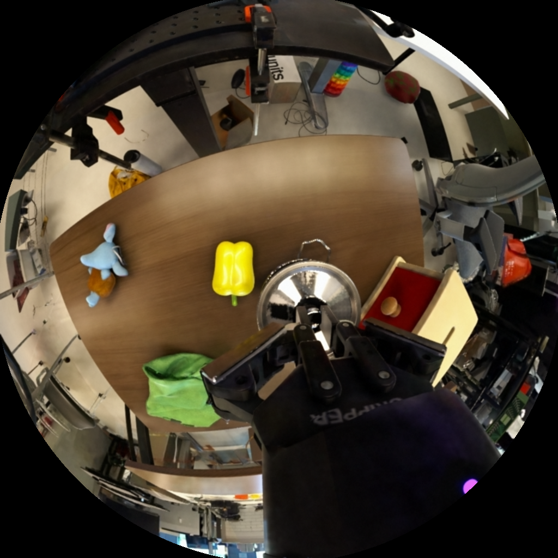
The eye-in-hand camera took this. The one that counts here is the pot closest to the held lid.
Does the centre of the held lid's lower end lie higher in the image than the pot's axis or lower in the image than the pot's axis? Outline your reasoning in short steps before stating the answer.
Leading end at [310, 314], pot at [303, 302]
Gap along the axis ≈ 43.9 mm
Pushed straight on, it lands at [299, 298]
Its miss has a component of 4.8 px up in the image
Scale that way ≈ 0.83 px/mm
Offset = 4.8 / 0.83 = 5.8 mm
Answer: Higher
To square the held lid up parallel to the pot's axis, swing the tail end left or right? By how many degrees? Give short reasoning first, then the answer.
Leading end at [310, 314]
10 mm back along its center line: [312, 317]
If it were straight, that would be at [314, 319]
The difference has a component of 1.4 px left
At about 1.1 px/mm, that's 1.4 / 1.1 = 1.3 mm
Its tail end leans asin(1.3 / 10) = 7° that way, so its leading end points right
Answer: Right, 7°
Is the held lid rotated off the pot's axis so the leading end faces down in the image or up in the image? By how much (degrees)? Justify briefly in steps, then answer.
Leading end at [310, 314]
10 mm back along its center line: [312, 317]
If it were straight, that would be at [314, 319]
The difference has a component of 2.0 px up in the image
At about 1.03 px/mm, that's 2.0 / 1.03 = 1.9 mm
Its tail end leans asin(1.9 / 10) = 11° that way, so its leading end points down in the image
Answer: Down, 11°
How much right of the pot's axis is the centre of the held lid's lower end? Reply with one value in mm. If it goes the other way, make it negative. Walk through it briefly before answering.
Leading end at [310, 314], pot at [303, 302]
Gap along the axis ≈ 43.9 mm
Pushed straight on, it lands at [299, 298]
Its miss has a component of 4.1 px left
Scale that way ≈ 0.86 px/mm
Offset = 4.1 / 0.86 = 4.8 mm
Answer: -4.8
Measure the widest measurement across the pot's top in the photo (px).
87 px
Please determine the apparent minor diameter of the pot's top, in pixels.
78 px
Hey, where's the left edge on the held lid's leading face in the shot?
[264, 316]
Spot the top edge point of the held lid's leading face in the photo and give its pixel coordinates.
[311, 268]
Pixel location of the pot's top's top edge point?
[304, 258]
